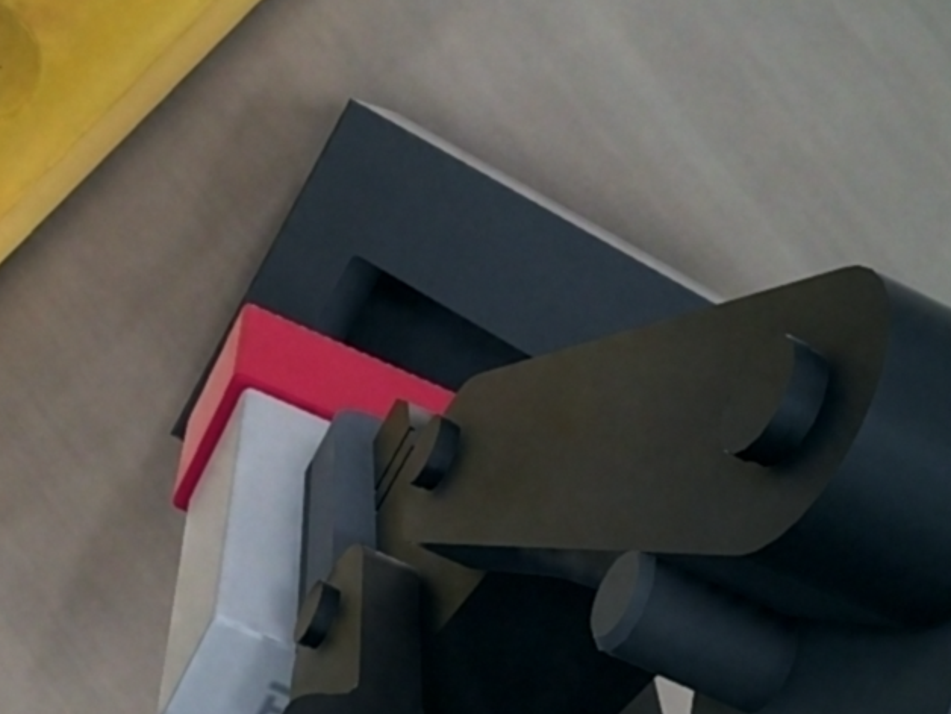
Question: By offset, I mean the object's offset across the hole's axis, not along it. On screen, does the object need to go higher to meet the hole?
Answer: Yes
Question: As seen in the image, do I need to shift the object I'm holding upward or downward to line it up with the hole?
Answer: upward
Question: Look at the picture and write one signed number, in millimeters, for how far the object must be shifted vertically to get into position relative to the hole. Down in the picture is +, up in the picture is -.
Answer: -2 mm
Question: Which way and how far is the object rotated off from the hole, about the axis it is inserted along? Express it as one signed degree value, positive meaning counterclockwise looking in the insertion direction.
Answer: +2°
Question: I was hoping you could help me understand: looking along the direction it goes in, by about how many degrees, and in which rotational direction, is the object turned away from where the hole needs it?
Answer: 2° counterclockwise
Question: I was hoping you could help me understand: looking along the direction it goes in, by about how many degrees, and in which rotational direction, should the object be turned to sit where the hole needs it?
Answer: 2° clockwise
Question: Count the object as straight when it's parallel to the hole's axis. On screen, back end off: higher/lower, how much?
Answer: Lower, 18°
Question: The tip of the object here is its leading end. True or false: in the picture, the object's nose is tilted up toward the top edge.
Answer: True
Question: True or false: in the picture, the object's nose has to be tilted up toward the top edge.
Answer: False
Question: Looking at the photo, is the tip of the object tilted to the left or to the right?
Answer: To the left.
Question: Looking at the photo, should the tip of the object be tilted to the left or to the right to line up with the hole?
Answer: To the right.
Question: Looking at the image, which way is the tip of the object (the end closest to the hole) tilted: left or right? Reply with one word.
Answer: left
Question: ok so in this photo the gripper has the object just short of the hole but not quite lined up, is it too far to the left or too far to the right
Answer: too far to the left
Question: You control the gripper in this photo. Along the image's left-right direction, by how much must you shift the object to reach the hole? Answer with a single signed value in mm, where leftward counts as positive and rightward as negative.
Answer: -5 mm
